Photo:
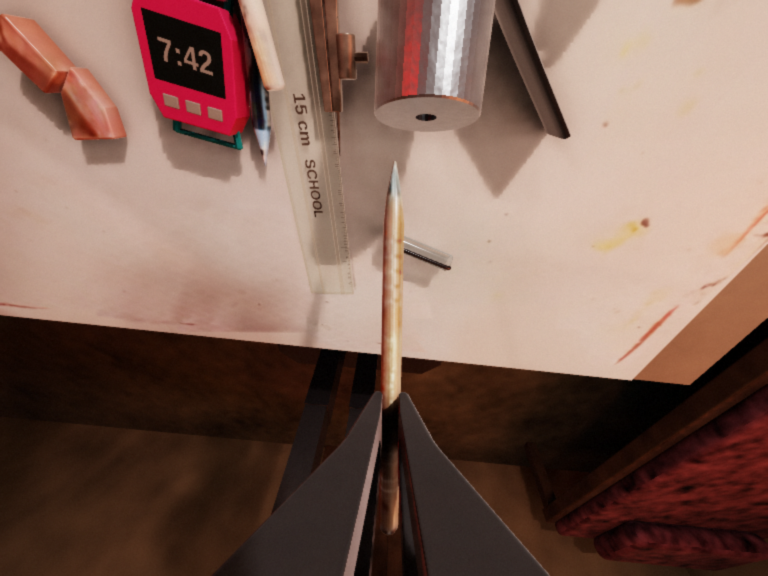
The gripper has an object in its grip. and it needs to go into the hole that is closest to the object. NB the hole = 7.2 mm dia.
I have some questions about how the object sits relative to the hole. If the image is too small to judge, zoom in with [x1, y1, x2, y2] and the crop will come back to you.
[280, 60, 500, 280]
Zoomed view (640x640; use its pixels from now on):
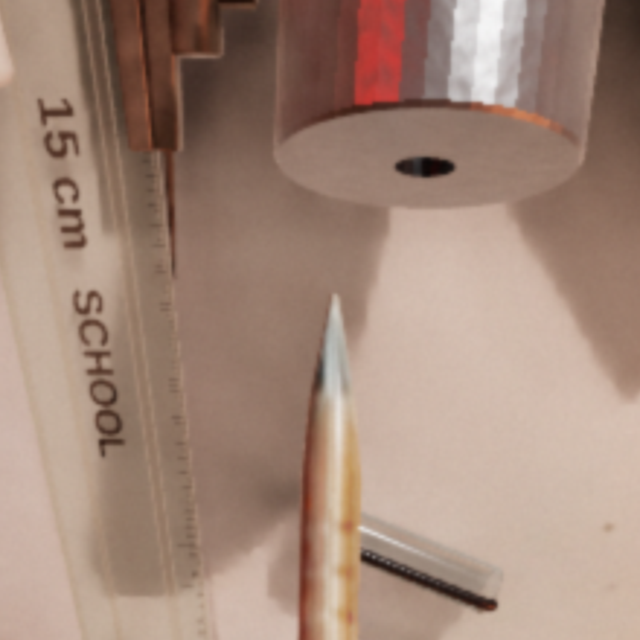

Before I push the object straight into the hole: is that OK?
No. Tilt the object's rear end 3° left and 12° to the far side, pivoting on its leading end. Shift the object 10 mm right and 5 mm to the far side. Then push it straight in.
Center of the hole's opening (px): (424, 167)
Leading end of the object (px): (334, 295)
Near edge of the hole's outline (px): (427, 157)
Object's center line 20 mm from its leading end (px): (330, 465)
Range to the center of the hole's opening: 11.2 cm
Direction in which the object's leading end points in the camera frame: [0.02, -1.00, -0.07]
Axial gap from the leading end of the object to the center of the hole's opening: 15 mm
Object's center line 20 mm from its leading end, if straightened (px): (324, 467)
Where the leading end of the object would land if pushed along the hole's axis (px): (341, 151)
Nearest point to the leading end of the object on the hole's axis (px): (413, 305)
